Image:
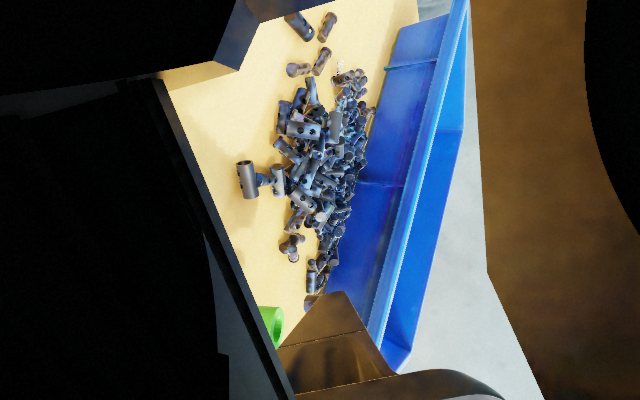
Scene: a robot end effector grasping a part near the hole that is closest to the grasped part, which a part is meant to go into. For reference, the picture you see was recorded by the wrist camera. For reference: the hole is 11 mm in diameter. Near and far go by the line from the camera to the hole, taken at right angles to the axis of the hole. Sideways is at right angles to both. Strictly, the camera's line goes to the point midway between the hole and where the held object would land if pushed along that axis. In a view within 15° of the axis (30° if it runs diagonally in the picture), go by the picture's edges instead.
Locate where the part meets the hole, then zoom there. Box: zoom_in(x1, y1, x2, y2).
zoom_in(240, 250, 360, 370)
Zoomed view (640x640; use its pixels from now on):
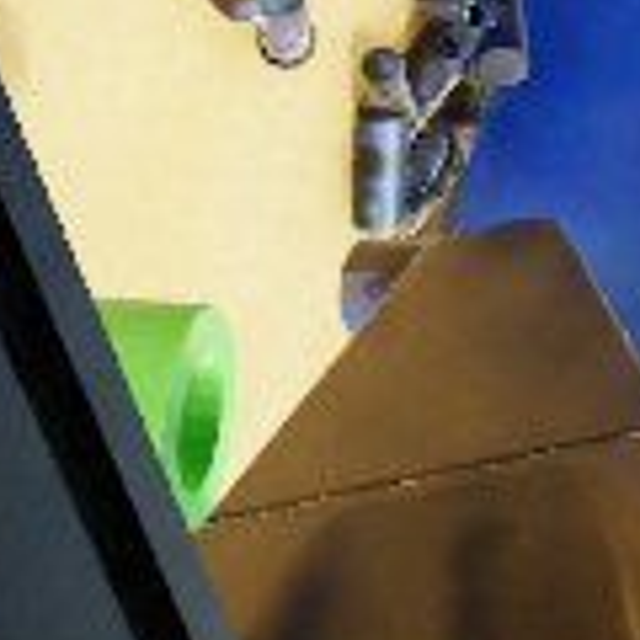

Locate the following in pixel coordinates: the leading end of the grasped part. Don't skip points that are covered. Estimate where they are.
(360, 288)

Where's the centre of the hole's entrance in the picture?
(201, 422)

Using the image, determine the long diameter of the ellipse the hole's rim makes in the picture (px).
142 px

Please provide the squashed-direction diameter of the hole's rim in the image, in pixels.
41 px

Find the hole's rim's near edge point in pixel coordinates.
(179, 424)

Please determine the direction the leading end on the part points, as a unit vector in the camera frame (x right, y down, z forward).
[-0.90, 0.10, 0.42]

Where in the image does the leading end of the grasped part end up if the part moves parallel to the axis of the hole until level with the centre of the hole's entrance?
(202, 278)

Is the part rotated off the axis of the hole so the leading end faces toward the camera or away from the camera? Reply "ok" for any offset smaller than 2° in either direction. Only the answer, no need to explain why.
away

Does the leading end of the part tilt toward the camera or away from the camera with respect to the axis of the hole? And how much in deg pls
away, 14°
